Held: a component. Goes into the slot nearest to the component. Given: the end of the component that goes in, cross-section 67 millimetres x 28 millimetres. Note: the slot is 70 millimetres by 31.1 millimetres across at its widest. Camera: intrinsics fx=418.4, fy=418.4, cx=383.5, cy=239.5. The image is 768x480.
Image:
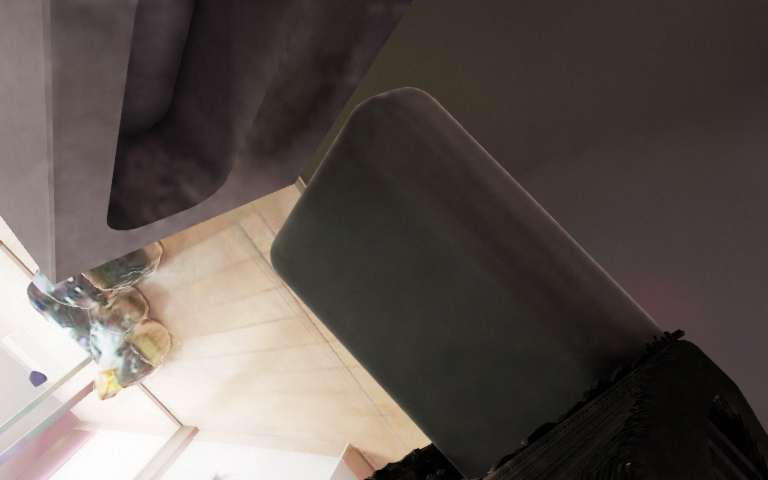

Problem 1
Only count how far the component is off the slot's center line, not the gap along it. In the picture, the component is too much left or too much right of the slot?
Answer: Too much right

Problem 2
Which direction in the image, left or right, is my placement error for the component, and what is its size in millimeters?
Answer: Right, 14.8 mm

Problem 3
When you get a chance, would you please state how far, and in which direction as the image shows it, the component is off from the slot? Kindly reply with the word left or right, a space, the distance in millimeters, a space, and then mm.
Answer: right 14.8 mm

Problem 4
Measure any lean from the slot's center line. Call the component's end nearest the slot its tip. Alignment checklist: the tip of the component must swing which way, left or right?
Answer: right

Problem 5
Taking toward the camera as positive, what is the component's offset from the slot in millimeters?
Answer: -29.2 mm

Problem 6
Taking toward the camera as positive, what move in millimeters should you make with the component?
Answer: 29.2 mm

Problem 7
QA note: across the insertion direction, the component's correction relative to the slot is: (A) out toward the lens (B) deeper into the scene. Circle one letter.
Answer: A
